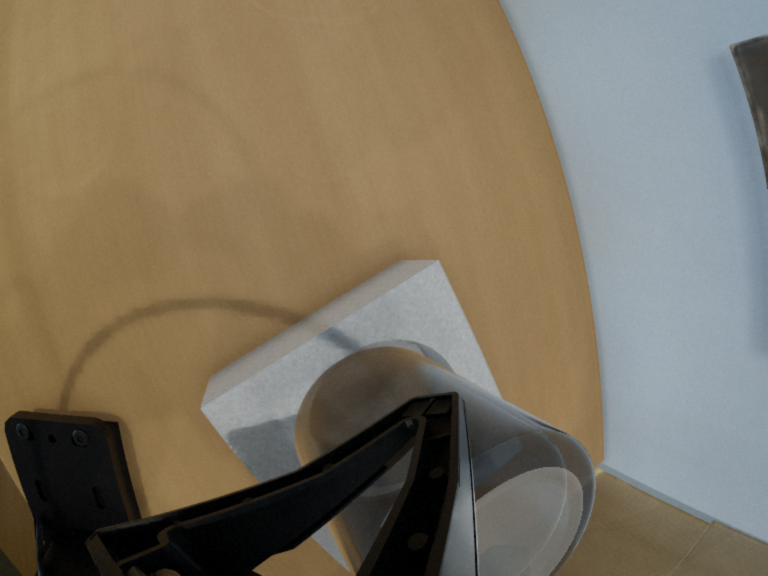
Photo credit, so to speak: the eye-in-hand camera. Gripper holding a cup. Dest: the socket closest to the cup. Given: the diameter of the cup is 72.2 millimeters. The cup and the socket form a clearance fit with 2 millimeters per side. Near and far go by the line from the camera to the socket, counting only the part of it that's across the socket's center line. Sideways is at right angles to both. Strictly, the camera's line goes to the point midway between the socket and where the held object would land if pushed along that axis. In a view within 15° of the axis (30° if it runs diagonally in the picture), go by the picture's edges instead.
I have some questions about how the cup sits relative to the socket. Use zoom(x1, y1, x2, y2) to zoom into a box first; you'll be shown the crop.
zoom(140, 166, 550, 576)
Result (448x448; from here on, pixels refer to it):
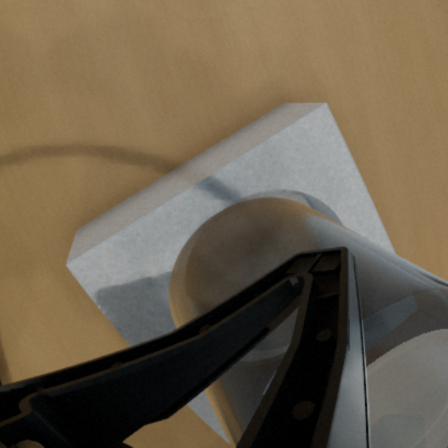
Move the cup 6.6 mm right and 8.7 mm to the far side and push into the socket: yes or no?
Yes. It's already straight, so go ahead.
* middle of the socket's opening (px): [273, 276]
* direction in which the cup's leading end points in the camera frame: [-0.36, -0.06, 0.93]
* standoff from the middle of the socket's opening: 15.9 mm
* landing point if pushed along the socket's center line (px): [250, 273]
